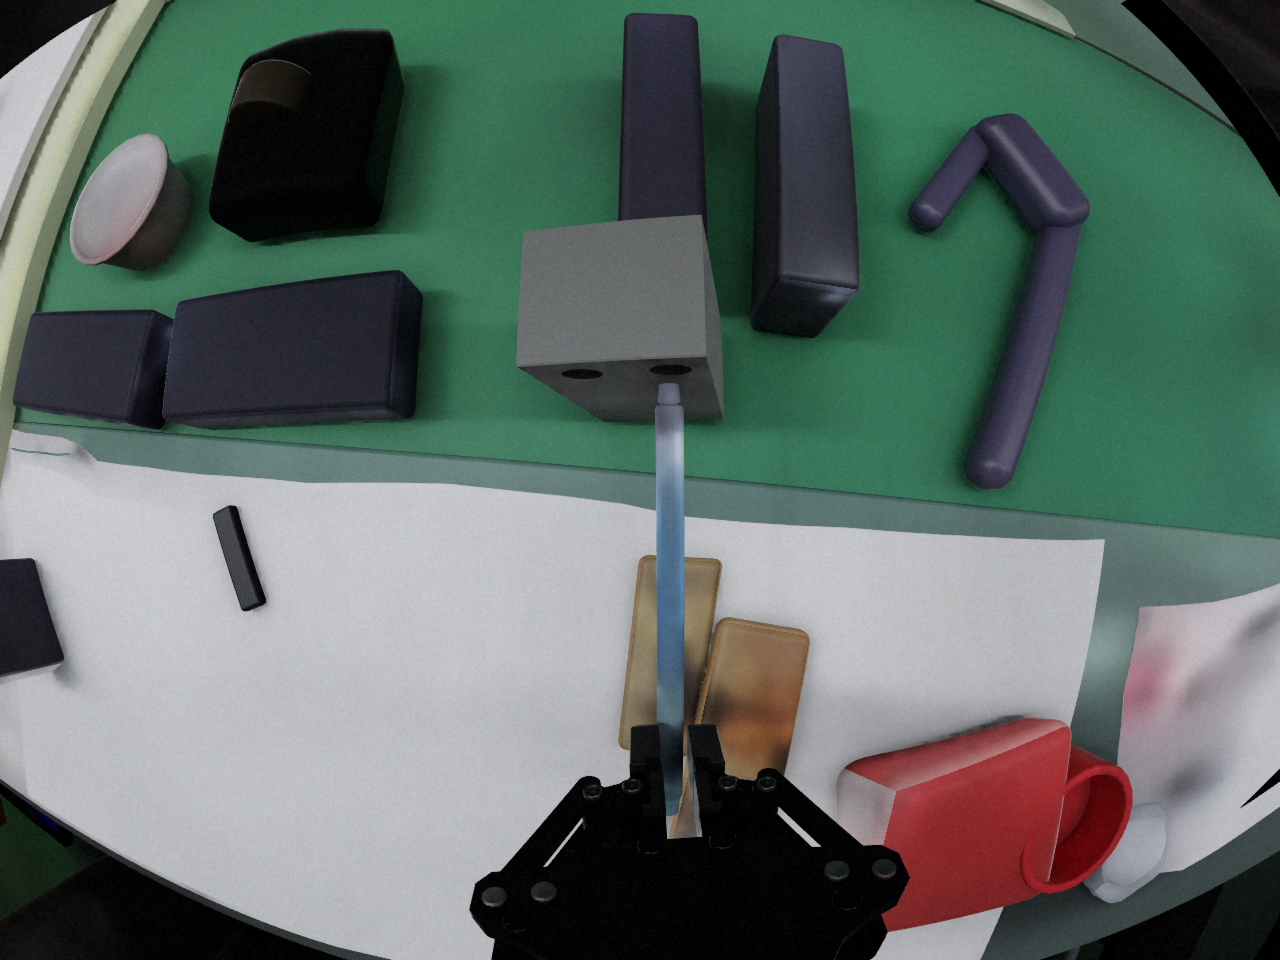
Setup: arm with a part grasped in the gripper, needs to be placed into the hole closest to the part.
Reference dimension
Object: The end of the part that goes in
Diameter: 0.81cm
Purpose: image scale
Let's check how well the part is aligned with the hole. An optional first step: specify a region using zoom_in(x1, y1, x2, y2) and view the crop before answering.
zoom_in(580, 360, 730, 510)
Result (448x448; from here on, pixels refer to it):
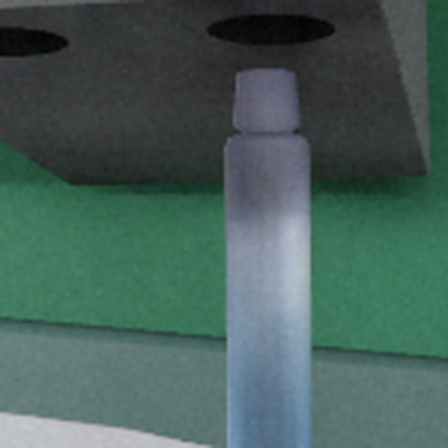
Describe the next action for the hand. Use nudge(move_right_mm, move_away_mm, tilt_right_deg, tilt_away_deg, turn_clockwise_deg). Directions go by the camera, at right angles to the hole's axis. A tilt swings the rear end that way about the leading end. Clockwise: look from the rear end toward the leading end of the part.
nudge(0.5, 0.0, 0, -3, 0)
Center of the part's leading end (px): [266, 73]
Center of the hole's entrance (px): [270, 30]
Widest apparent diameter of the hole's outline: 128 px
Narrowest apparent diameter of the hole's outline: 31 px
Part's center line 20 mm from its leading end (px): [268, 281]
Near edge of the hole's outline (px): [270, 13]
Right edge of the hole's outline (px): [335, 29]
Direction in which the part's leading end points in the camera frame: [-0.01, -1.00, 0.00]
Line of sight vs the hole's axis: 76 deg
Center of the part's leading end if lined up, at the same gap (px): [271, 73]
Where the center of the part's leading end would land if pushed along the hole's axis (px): [266, 30]
